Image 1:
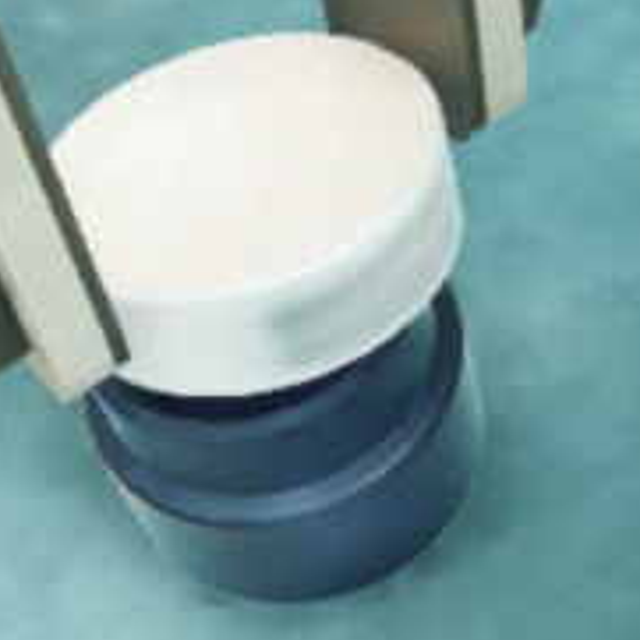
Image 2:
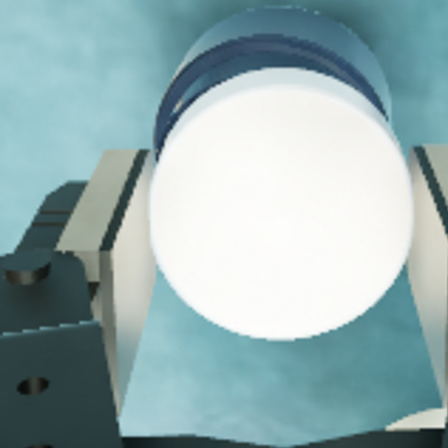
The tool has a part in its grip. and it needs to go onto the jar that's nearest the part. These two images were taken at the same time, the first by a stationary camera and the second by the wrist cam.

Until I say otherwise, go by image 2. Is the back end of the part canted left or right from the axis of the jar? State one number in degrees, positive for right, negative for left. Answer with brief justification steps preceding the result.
Leading end at (282, 189)
10 mm back along its center line: (282, 211)
If it were straight, that would be at (276, 219)
The difference has a component of 4.2 px right
At about 6.65 px/mm, that's 4.2 / 6.65 = 0.6 mm
Its back end leans asin(0.6 / 10) = 3° that way, so its leading end points left
Final answer: 3
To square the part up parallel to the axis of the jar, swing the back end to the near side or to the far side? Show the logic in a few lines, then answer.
Leading end at (282, 189)
10 mm back along its center line: (282, 211)
If it were straight, that would be at (276, 219)
The difference has a component of 9.0 px to the near side
At about 5.91 px/mm, that's 9.0 / 5.91 = 1.5 mm
Its back end leans asin(1.5 / 10) = 9° that way, so its leading end points to the far side
Final answer: far side
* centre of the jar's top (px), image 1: (239, 286)
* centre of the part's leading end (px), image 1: (258, 246)
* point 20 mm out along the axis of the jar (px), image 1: (184, 151)
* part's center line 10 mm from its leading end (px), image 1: (232, 168)
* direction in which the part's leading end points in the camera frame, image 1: [0.27, 0.74, 0.61]
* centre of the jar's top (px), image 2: (264, 177)
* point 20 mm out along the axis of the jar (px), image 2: (249, 237)
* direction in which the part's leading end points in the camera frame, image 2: [-0.05, -0.18, 0.98]
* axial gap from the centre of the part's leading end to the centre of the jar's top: 3.5 mm
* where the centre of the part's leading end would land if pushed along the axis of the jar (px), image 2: (284, 179)
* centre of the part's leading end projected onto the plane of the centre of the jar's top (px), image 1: (266, 268)
